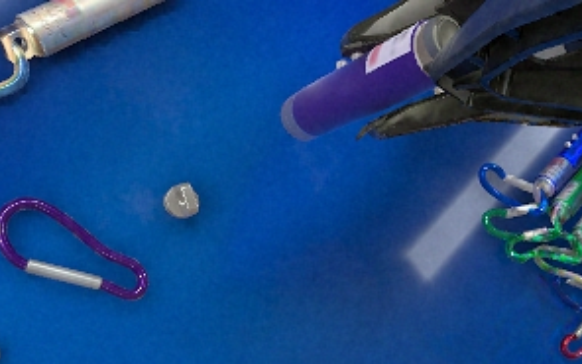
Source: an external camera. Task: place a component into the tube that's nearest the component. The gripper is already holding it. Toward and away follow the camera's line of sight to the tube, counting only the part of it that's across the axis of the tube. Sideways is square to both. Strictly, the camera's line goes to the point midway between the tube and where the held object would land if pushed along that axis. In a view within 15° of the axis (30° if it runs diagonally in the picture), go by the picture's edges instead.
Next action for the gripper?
Tilt the component's back end 5° up in the image and 4° towards the camera, pivoting on its leading end. Shift the component 2 mm down in the image and 1 mm away from the camera. Then push it straight in.
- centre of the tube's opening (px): x=437, y=51
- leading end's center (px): x=438, y=41
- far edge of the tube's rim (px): x=454, y=42
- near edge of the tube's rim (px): x=419, y=61
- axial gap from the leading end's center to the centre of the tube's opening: 2 mm
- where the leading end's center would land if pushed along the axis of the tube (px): x=431, y=45
